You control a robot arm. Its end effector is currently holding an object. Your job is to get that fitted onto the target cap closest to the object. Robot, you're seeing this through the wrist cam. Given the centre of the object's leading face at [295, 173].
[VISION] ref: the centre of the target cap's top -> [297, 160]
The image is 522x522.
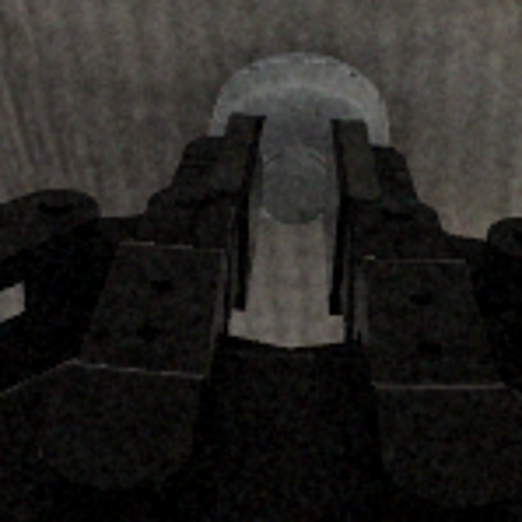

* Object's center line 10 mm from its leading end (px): [293, 199]
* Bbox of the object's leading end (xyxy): [260, 144, 330, 201]
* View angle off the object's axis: 31°
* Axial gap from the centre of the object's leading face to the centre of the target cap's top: 4.4 mm
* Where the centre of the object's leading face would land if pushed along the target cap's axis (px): [296, 160]
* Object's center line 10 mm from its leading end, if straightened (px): [292, 205]
